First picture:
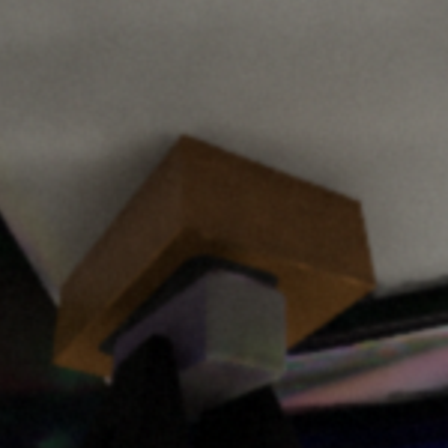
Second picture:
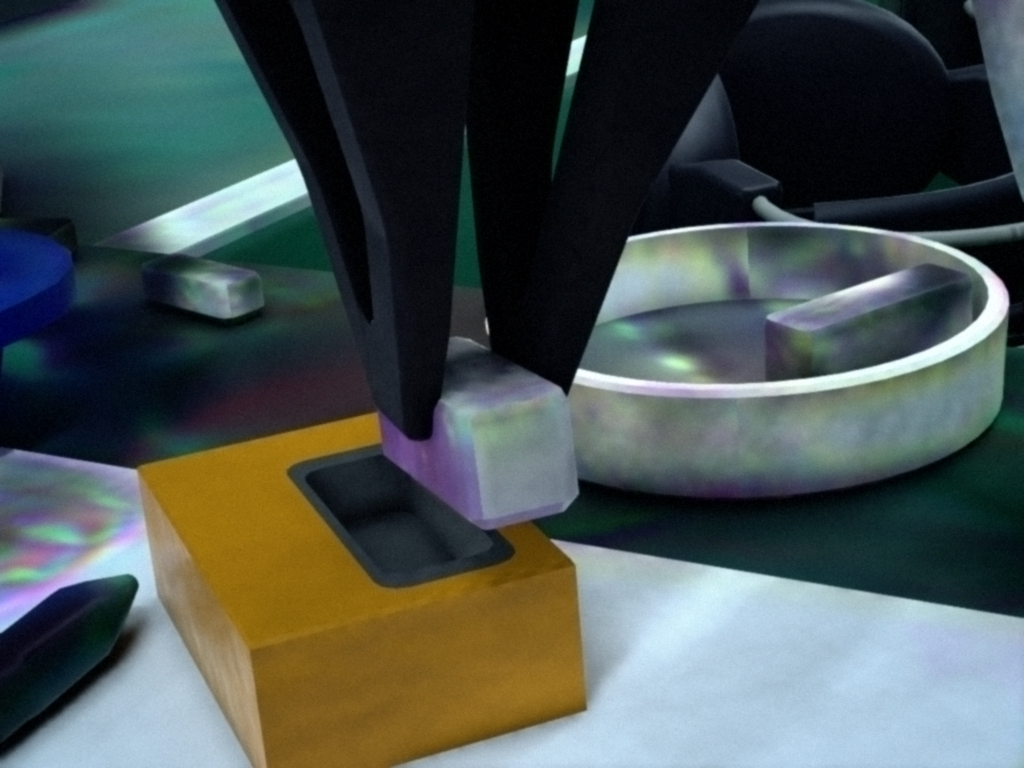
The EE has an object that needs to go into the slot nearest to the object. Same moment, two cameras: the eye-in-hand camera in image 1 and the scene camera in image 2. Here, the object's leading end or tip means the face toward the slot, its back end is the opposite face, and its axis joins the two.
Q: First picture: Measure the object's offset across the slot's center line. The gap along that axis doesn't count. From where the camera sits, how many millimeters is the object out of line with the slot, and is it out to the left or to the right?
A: 2.3 mm, to the right
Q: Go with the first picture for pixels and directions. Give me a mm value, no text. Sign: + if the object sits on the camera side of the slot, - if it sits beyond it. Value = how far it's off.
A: 18.0
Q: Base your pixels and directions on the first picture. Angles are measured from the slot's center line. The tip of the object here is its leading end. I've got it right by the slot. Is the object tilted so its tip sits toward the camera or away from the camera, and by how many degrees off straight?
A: Tip toward the camera, 5°
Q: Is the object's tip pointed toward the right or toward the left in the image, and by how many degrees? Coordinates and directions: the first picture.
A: Toward the right, 3°
